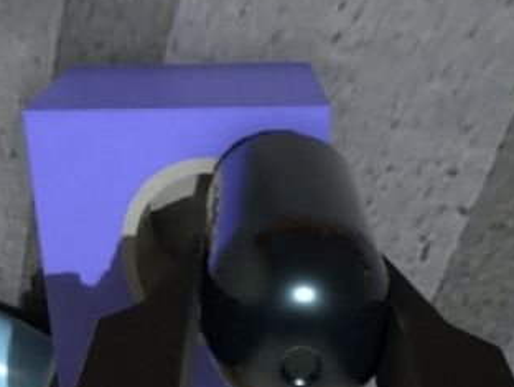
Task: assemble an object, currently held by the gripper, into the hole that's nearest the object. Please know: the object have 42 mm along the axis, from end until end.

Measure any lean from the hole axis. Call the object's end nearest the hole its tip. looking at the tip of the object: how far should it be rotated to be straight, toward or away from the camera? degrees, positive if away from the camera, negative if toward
+5°
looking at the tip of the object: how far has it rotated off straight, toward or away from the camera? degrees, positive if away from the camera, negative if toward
-5°
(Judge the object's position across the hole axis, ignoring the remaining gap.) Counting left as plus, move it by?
15 mm
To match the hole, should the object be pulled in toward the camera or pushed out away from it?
Pushed out
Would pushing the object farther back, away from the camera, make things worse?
No
